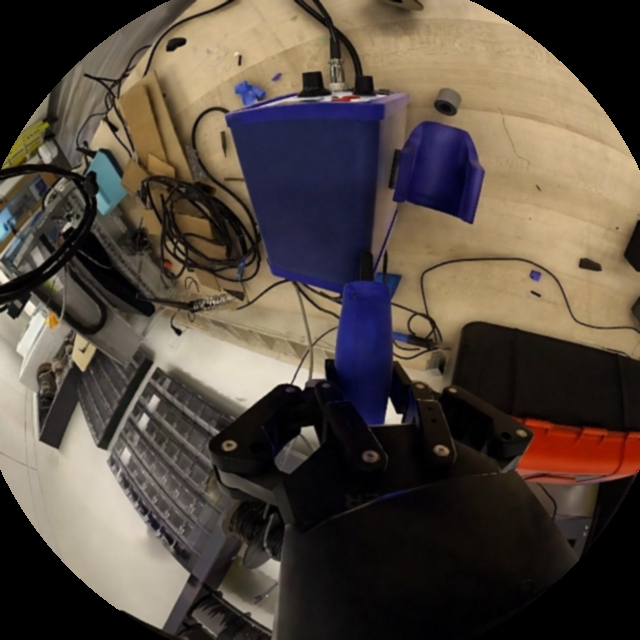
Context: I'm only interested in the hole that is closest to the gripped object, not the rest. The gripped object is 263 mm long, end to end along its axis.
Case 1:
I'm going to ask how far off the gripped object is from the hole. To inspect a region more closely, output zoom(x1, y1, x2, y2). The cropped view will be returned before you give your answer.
zoom(260, 20, 560, 320)
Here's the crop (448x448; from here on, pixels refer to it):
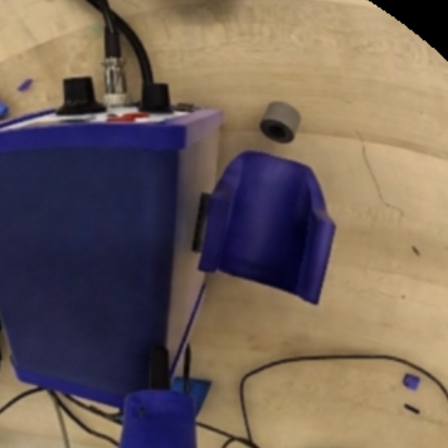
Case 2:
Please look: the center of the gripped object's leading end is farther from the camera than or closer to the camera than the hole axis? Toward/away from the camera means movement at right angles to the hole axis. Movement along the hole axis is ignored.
farther
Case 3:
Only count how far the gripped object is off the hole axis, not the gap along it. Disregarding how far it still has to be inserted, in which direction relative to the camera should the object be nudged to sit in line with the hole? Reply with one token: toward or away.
toward
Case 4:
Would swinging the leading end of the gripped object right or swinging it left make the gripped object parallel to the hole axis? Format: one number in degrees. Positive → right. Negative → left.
+24
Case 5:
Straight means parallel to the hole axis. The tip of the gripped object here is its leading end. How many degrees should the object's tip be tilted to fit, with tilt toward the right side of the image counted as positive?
24°
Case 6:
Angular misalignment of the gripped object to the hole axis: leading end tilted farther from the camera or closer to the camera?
farther
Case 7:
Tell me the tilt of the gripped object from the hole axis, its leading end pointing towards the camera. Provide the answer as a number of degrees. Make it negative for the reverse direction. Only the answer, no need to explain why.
-20
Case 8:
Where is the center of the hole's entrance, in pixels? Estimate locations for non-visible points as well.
(276, 131)
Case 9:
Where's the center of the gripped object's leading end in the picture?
(159, 347)
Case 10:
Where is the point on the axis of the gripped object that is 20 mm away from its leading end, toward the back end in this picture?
(159, 389)
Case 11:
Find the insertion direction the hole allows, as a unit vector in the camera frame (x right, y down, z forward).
[0.41, -0.86, -0.29]
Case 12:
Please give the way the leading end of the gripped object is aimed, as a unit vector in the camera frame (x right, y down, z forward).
[0.06, -0.99, 0.08]
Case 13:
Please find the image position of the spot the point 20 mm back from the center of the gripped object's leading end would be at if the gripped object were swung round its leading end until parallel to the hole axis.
(140, 386)
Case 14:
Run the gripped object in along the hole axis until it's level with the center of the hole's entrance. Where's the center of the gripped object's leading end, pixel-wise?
(260, 130)
